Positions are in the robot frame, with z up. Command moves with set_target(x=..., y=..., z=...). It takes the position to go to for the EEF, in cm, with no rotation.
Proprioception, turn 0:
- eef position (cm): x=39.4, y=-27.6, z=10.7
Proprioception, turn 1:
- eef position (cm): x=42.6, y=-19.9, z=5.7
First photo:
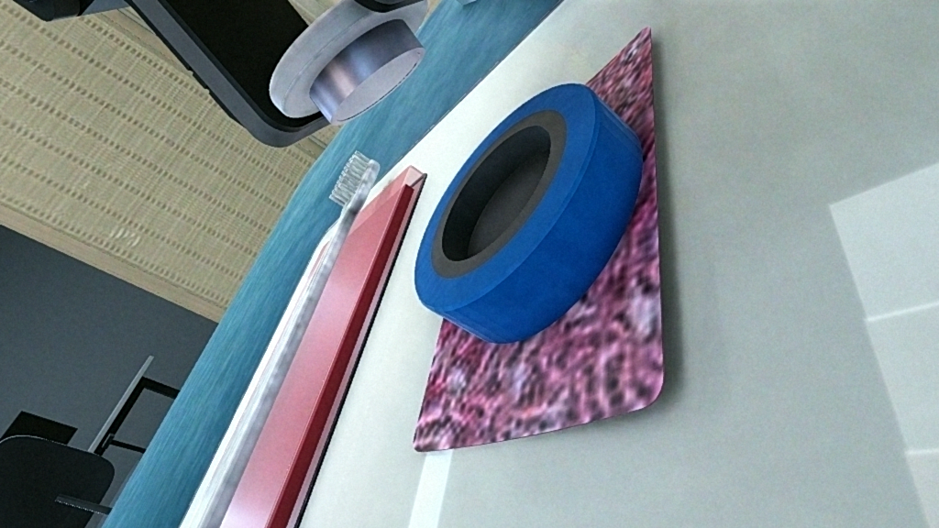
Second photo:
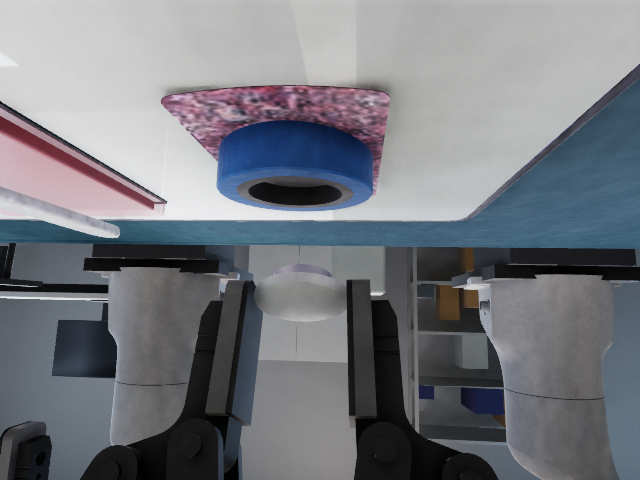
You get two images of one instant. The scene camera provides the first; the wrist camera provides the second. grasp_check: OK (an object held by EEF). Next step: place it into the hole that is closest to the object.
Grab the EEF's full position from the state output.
x=42.6, y=-19.9, z=5.7

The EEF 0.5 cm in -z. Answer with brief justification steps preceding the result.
Now at x=42.6, y=-19.9, z=5.7
Move by x=0.0, y=0.0, z=-0.5
x: 42.6 + 0.0 = 42.6
y: -19.9 + 0.0 = -19.9
z: 5.7 - 0.5 = 5.2
Final answer: set_target(x=42.6, y=-19.9, z=5.2)

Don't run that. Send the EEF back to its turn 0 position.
set_target(x=39.4, y=-27.6, z=10.7)
